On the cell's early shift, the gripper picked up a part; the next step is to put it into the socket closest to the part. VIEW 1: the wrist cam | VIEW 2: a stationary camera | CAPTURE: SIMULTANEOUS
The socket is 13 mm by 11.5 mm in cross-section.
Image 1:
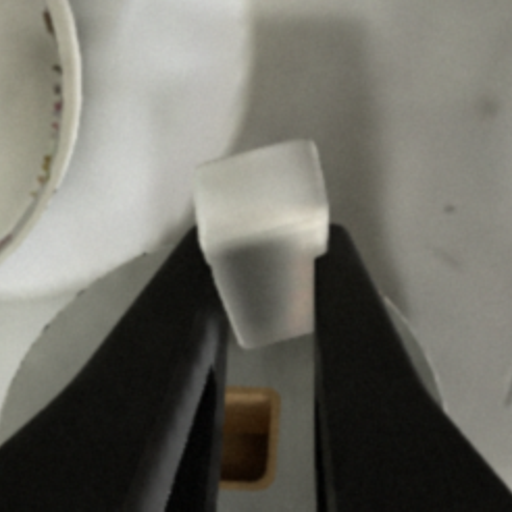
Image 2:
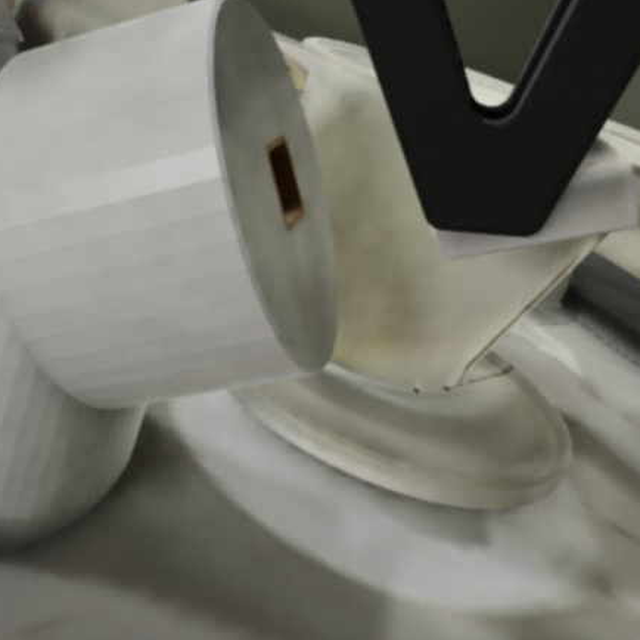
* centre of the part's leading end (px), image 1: (273, 308)
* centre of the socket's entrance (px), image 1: (219, 436)
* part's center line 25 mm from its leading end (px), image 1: (255, 196)
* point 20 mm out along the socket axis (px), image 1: (199, 380)
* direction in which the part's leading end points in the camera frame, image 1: [0.06, 0.57, 0.82]
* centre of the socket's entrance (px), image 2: (286, 181)
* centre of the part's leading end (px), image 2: (426, 218)
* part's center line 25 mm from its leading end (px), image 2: (609, 179)
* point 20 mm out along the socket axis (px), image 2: (412, 151)
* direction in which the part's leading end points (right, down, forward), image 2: [-0.95, 0.21, 0.22]
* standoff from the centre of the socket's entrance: 2.03 cm
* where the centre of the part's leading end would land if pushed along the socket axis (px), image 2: (290, 247)
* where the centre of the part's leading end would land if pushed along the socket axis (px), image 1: (282, 373)

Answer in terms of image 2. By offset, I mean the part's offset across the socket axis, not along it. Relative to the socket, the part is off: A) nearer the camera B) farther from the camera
A

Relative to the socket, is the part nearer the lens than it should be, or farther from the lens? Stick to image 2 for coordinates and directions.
Nearer

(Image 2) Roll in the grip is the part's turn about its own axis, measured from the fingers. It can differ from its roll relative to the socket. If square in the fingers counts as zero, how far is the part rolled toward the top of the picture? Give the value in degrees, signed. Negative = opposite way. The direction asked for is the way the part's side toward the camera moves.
-11

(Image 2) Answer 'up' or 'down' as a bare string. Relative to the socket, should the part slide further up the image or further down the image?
up

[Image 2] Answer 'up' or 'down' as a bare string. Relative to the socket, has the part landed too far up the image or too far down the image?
down

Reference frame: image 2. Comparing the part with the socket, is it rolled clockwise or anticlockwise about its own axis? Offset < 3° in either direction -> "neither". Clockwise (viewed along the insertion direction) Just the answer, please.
anticlockwise

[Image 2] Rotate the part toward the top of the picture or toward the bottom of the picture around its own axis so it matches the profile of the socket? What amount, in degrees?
up, 13°
